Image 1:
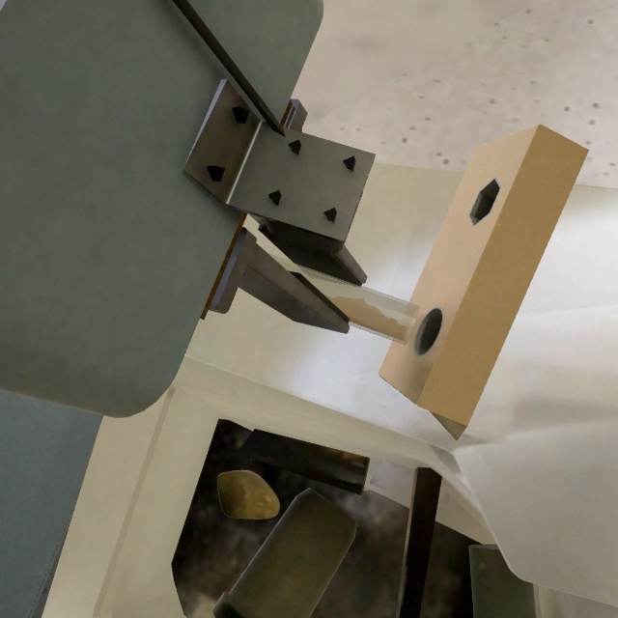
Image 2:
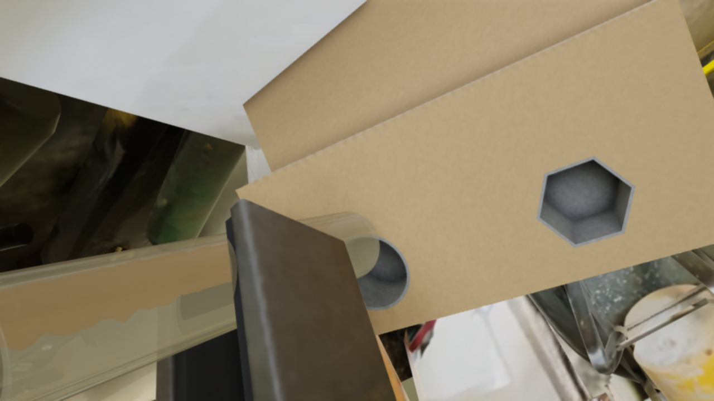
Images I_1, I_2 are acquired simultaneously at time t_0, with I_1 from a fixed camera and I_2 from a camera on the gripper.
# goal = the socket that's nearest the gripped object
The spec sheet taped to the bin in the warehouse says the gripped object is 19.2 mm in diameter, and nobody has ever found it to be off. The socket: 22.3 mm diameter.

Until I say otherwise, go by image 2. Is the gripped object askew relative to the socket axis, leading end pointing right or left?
Right
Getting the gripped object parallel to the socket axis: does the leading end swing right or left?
Left
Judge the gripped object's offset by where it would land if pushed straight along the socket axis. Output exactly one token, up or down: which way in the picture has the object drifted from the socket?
up
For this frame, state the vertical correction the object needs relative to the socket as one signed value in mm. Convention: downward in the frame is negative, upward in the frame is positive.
-9.6 mm
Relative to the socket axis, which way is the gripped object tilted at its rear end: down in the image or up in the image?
Up
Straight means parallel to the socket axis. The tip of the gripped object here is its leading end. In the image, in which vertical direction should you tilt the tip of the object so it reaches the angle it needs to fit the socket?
Up
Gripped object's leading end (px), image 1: (412, 325)
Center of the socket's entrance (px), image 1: (428, 331)
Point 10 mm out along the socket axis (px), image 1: (408, 323)
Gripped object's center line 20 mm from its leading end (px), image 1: (371, 310)
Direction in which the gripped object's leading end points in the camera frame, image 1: [0.94, 0.33, -0.05]
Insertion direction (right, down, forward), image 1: [0.91, 0.38, 0.20]
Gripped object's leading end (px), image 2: (349, 244)
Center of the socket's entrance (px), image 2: (369, 273)
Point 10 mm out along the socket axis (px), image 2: (358, 287)
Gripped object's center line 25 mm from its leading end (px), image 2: (300, 259)
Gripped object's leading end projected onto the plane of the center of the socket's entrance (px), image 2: (353, 240)
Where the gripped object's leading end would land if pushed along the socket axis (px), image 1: (419, 328)
